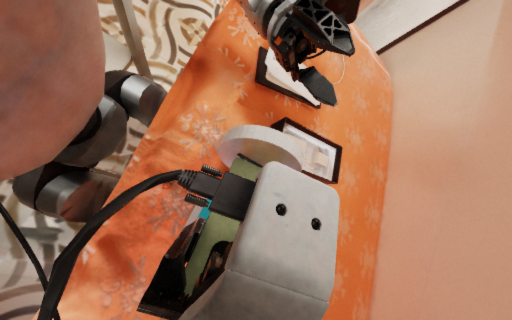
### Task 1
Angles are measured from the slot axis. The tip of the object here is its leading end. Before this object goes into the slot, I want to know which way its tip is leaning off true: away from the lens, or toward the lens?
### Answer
Away from the lens
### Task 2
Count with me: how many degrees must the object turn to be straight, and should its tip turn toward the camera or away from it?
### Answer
12 degrees, toward the camera.
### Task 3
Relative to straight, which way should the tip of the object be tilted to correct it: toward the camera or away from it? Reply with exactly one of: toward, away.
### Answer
toward
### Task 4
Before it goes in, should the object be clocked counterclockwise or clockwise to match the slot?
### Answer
clockwise
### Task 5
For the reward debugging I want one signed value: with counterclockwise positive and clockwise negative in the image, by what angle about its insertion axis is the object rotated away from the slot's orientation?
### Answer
15°
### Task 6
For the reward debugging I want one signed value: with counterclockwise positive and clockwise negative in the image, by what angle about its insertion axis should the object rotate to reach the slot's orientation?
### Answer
-15°
